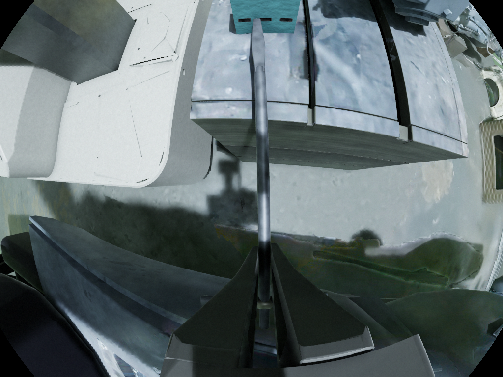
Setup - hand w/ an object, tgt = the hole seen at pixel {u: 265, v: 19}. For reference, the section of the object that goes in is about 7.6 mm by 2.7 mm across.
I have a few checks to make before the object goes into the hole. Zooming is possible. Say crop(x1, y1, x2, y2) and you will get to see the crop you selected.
crop(210, 0, 310, 100)
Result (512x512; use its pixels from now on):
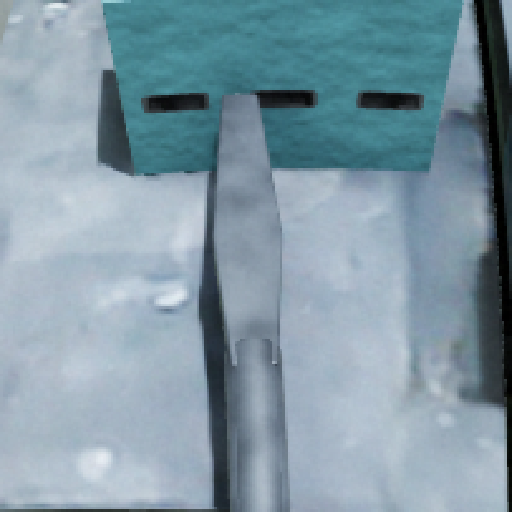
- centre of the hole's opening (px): (283, 99)
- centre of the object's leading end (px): (239, 95)
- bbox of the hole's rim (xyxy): [253, 91, 312, 107]
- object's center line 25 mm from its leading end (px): (246, 214)
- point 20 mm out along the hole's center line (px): (290, 192)
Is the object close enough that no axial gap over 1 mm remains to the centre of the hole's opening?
yes
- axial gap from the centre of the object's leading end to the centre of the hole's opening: 1 mm
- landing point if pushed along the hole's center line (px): (239, 92)
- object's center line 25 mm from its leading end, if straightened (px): (245, 215)
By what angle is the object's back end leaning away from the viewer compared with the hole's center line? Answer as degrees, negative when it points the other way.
0
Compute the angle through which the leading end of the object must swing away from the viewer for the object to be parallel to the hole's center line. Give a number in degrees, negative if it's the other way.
0
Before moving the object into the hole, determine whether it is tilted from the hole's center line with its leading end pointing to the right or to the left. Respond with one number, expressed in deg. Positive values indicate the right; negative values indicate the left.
0
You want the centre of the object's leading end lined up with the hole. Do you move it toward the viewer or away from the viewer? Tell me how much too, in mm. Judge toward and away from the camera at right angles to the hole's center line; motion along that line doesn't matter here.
2 mm away
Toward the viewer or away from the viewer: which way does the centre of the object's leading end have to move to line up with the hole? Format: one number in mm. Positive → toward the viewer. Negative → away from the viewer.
-2
